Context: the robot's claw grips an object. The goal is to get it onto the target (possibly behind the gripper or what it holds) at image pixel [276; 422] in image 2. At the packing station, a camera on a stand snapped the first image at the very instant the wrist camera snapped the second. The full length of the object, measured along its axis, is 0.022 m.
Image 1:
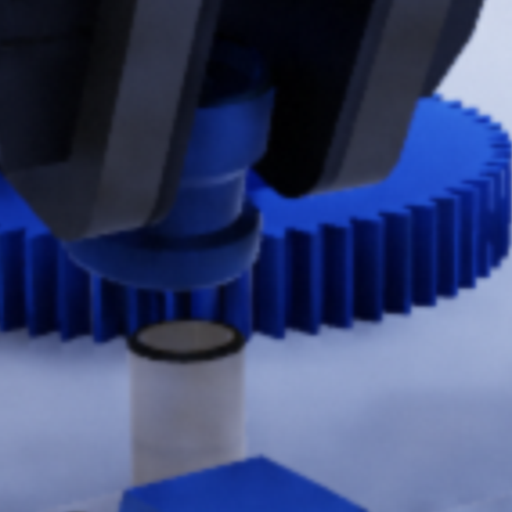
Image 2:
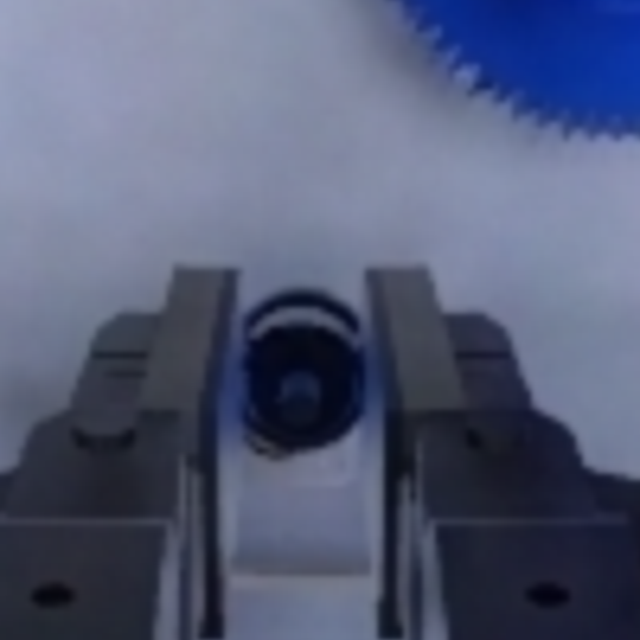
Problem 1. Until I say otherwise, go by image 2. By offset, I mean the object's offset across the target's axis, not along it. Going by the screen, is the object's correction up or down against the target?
The correction is down on the screen.
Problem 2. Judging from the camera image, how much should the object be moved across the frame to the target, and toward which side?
2.9 mm toward the left
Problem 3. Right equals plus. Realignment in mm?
-2.9 mm
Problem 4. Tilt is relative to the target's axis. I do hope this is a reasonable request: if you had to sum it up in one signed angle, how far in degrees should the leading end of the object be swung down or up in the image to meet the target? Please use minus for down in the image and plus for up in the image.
-13°
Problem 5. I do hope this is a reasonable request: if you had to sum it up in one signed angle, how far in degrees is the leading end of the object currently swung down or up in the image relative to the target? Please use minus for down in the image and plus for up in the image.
+13°
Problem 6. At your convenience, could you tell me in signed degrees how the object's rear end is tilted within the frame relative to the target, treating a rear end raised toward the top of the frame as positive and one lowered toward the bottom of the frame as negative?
-13°
